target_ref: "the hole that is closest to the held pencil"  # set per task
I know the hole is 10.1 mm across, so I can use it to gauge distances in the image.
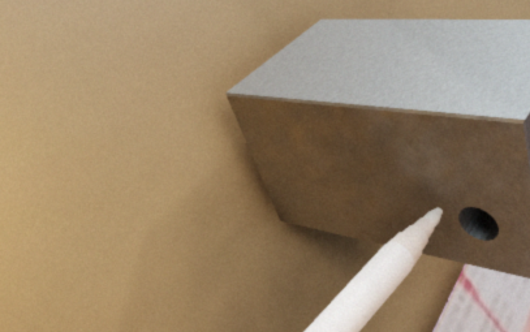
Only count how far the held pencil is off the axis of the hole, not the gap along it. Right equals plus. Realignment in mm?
9.2 mm
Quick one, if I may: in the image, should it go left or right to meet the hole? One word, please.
right
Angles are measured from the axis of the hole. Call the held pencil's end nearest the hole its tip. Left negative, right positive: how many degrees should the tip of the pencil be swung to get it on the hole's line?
-5°
